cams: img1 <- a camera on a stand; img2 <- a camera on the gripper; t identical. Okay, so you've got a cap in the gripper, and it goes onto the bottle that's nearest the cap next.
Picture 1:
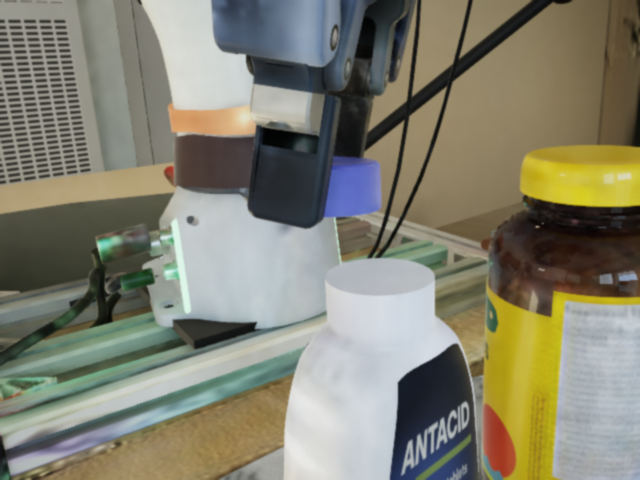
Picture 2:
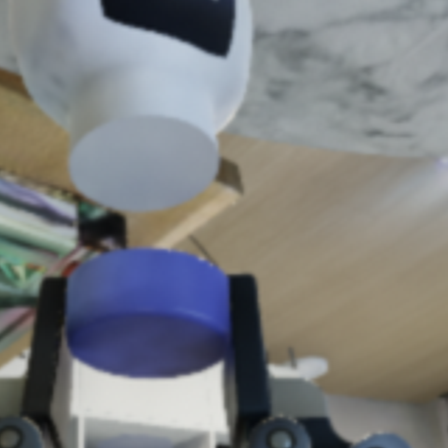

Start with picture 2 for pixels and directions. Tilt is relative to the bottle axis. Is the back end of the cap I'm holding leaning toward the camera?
Yes.

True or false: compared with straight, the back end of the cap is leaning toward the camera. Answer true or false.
true

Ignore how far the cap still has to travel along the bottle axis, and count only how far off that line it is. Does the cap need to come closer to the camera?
Yes.

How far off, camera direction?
19.5 mm too far from the camera.
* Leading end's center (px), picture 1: (319, 207)
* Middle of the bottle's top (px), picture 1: (379, 274)
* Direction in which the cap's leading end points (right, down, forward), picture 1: [0.00, 0.98, 0.22]
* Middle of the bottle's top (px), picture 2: (144, 168)
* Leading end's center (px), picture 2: (149, 291)
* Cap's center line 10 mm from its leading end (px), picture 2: (148, 329)
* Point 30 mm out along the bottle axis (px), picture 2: (154, 283)
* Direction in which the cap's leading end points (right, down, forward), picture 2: [0.02, -0.82, 0.57]
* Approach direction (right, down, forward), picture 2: [-0.06, -0.83, 0.55]
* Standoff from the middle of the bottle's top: 21.9 mm
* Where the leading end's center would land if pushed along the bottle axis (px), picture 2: (143, 215)
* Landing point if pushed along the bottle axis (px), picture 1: (323, 270)

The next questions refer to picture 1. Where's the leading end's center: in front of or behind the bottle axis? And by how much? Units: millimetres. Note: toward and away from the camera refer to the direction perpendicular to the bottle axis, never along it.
6.1 mm behind
